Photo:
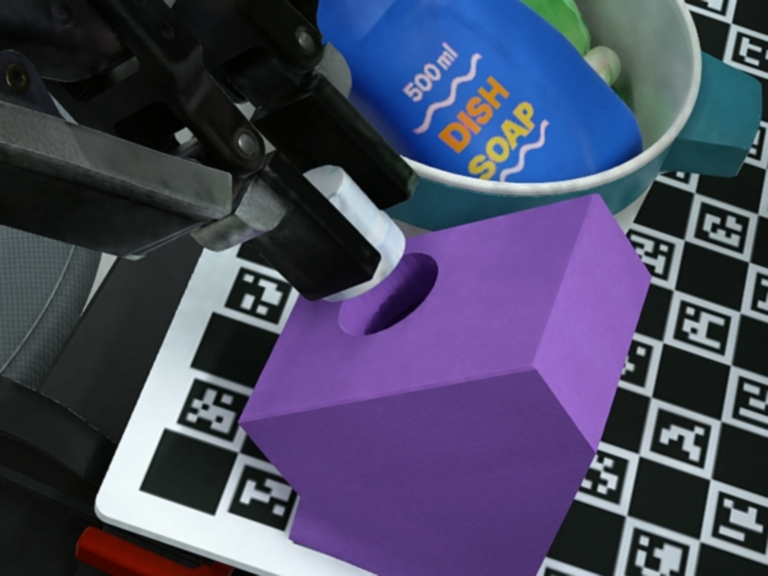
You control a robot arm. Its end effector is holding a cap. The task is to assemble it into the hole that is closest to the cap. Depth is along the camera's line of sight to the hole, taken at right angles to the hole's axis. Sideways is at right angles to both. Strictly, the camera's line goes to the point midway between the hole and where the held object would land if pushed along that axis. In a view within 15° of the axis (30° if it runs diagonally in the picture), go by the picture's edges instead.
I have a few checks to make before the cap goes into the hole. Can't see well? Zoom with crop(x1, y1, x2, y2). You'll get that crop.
crop(280, 180, 490, 390)
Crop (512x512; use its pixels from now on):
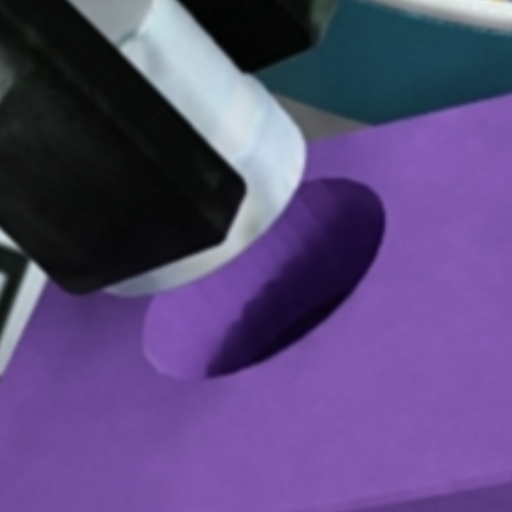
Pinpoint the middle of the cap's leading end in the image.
[195, 207]
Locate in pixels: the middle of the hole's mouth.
[262, 276]
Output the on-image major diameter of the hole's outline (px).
283 px
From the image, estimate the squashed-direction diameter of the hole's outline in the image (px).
142 px
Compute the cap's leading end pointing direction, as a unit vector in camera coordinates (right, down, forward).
[0.48, 0.69, 0.53]
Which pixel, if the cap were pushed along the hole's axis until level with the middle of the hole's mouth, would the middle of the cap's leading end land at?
[238, 263]
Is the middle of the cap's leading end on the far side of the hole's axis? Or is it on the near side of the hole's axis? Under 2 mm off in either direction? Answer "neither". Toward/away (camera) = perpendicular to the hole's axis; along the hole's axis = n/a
Far side
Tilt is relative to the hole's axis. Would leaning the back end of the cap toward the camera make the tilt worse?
Yes
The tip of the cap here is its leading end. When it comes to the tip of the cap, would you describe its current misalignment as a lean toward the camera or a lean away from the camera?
Away
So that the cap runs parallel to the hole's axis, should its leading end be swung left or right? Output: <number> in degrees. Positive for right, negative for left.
1
